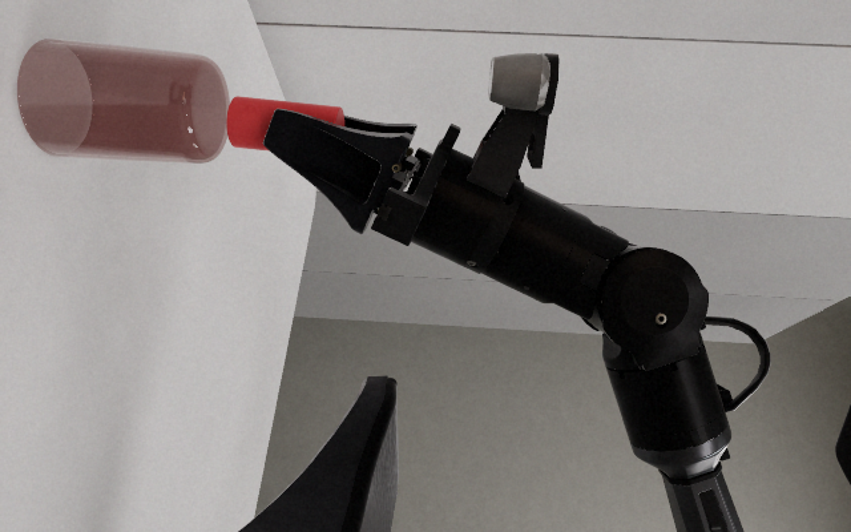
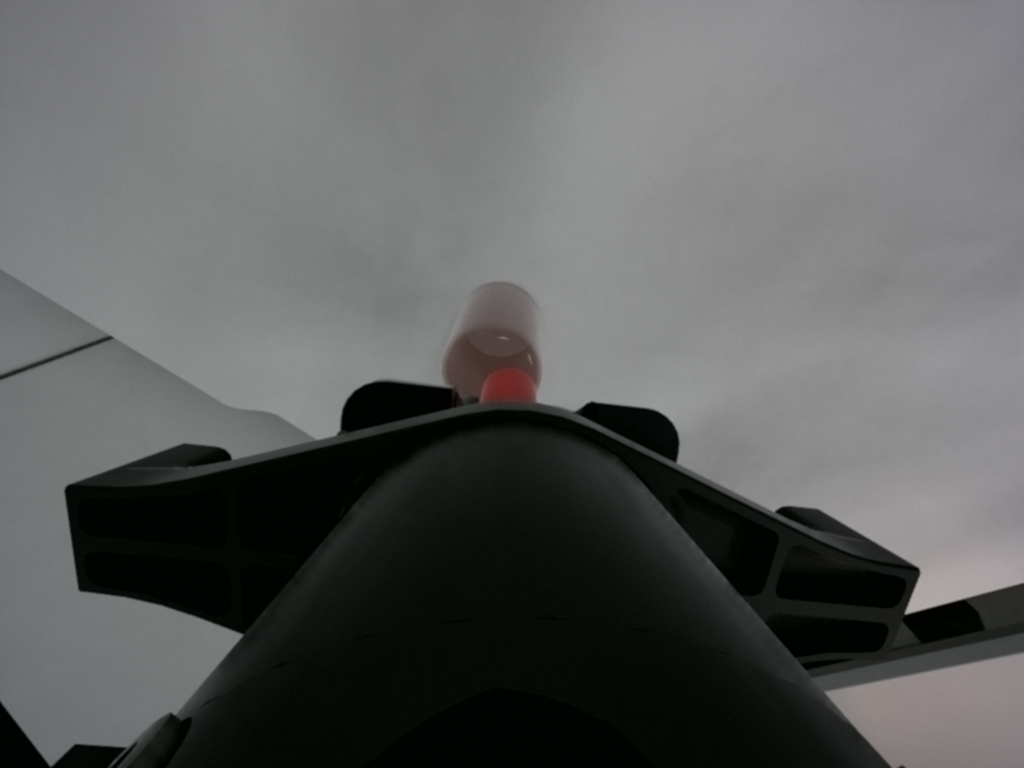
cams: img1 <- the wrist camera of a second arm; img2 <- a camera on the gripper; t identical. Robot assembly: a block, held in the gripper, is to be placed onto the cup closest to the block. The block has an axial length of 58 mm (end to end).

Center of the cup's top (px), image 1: (212, 111)
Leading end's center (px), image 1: (235, 122)
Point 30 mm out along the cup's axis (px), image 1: (264, 115)
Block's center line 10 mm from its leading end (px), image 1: (253, 123)
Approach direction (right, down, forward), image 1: [-0.99, -0.09, 0.06]
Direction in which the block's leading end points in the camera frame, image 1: [-0.99, -0.11, 0.05]
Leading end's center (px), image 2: (509, 391)
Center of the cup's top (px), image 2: (491, 378)
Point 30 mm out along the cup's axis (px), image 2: (486, 408)
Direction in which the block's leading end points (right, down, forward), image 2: [0.03, -0.50, 0.87]
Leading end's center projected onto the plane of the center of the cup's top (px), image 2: (510, 374)
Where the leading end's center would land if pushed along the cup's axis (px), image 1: (204, 119)
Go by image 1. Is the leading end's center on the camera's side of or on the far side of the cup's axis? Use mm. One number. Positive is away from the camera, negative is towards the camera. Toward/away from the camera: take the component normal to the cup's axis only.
-10.4
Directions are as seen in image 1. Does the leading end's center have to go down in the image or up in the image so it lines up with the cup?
Up
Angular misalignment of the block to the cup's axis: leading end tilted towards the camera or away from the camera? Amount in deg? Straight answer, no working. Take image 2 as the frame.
1 degree away
